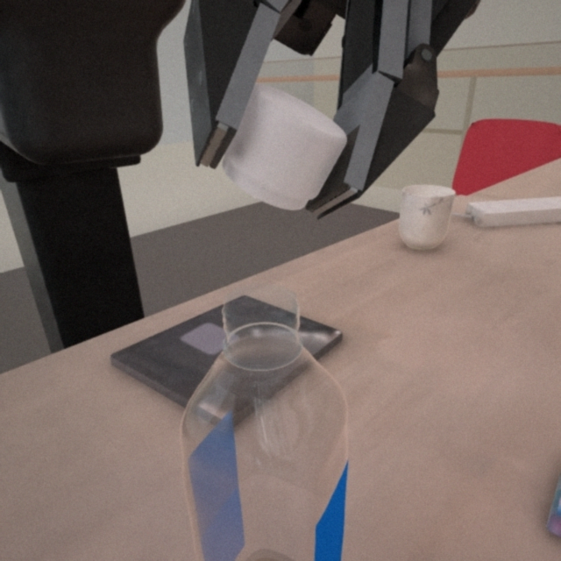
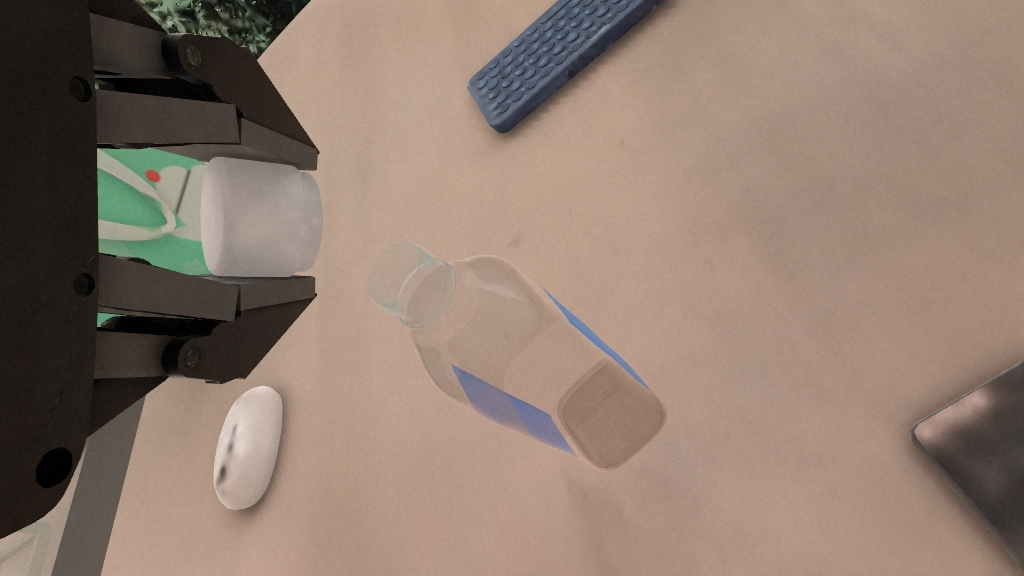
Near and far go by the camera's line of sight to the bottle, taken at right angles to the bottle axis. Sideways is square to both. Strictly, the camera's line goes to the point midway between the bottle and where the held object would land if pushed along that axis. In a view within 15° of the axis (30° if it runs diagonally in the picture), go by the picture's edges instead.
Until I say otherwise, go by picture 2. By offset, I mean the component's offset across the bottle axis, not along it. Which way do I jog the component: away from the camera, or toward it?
away

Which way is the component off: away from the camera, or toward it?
toward

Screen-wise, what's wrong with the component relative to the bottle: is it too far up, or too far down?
It's too far down on the screen.

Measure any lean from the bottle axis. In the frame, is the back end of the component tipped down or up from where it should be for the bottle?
down

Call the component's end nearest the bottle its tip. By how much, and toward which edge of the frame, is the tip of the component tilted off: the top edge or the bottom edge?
29° toward the top edge

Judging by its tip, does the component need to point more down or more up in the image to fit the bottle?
down

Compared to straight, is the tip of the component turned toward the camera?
Yes

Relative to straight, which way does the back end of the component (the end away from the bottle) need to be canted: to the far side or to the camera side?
Camera side

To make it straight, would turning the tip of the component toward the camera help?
No
